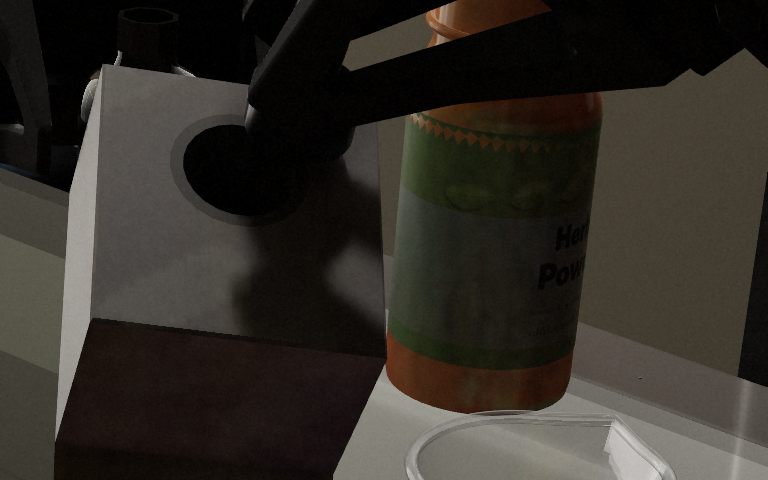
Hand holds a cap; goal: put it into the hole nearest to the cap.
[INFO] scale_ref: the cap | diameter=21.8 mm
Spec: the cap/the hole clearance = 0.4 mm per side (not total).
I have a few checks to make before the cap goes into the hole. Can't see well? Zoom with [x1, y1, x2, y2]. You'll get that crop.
[100, 0, 490, 390]
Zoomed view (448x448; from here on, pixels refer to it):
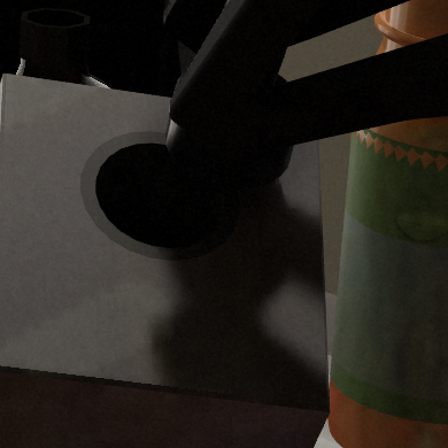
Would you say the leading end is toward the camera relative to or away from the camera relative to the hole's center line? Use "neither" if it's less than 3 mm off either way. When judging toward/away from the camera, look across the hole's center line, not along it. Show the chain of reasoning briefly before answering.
Leading end at [227, 149], hole at [160, 194]
Gap along the axis ≈ 4.7 mm
Pushed straight in, it lands at [221, 166]
Its miss has a component of 46.8 px away from the camera
Scale that way ≈ 4.39 px/mm
Offset = 46.8 / 4.39 = 10.7 mm
Answer: away
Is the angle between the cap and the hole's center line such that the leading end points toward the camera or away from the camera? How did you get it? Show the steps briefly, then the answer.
If it were straight, the cap would be seen about 42° from end-on
It's seen about 49° from end-on
Its rear end leans 49 - 42 = 7° away from the camera, so its leading end points toward the camera
Answer: toward
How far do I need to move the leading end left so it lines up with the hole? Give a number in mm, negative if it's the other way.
8.2
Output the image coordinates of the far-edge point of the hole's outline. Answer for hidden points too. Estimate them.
[177, 147]
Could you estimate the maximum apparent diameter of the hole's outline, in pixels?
133 px
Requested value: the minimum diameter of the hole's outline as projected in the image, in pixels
101 px
